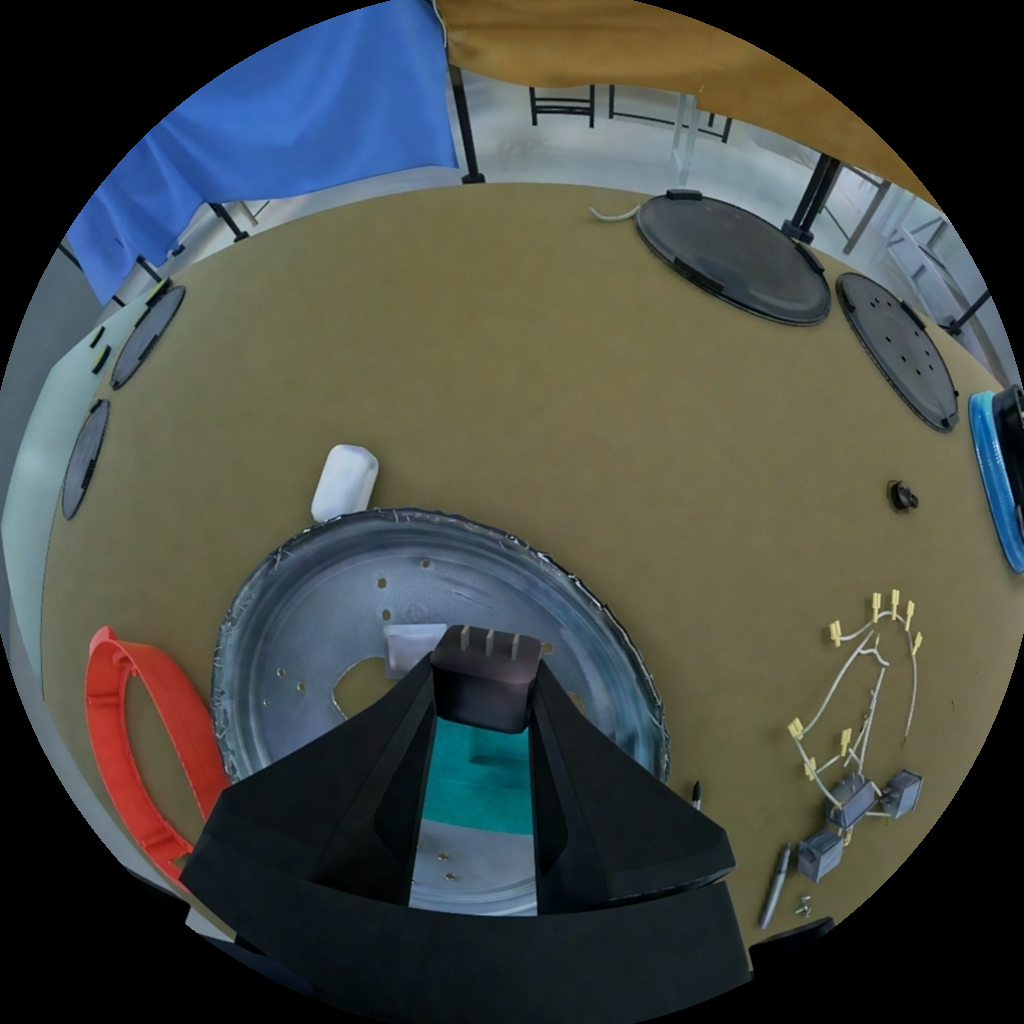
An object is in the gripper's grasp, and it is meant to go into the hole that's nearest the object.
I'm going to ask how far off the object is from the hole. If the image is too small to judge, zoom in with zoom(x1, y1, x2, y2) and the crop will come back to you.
zoom(310, 540, 630, 860)
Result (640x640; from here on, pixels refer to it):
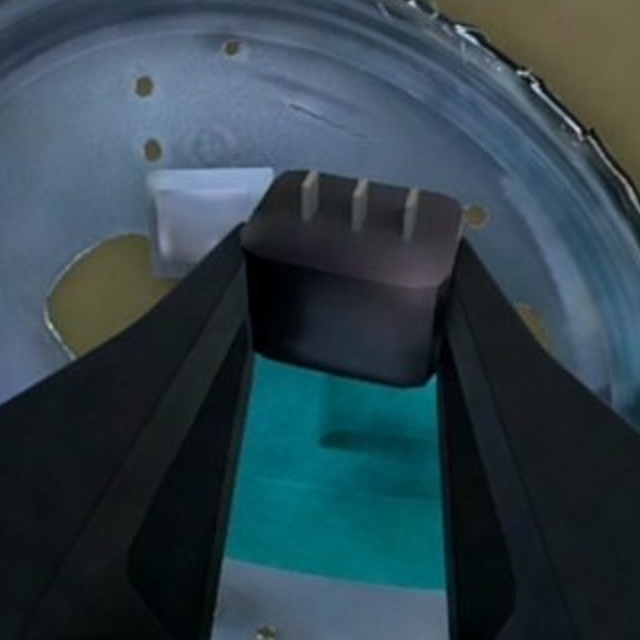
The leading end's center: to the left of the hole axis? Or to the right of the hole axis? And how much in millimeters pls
7.4 mm left
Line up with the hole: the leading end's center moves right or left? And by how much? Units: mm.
7.4 mm right
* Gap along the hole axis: 27.5 mm
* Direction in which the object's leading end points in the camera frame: [-0.06, 0.95, 0.29]
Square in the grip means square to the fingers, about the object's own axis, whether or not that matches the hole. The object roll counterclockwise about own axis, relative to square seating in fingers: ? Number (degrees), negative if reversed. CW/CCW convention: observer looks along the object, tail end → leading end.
-11
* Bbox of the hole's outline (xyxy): [296, 369, 476, 463]
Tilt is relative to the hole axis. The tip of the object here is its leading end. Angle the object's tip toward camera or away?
toward
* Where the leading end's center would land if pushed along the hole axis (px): (348, 450)
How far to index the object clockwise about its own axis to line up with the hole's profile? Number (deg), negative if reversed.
-4
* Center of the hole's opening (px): (392, 414)
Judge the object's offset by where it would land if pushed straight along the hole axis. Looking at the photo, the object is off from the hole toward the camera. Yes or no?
Yes
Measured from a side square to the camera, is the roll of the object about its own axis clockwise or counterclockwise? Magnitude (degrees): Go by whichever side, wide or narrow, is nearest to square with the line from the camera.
13° clockwise
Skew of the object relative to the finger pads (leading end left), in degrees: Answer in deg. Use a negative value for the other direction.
0
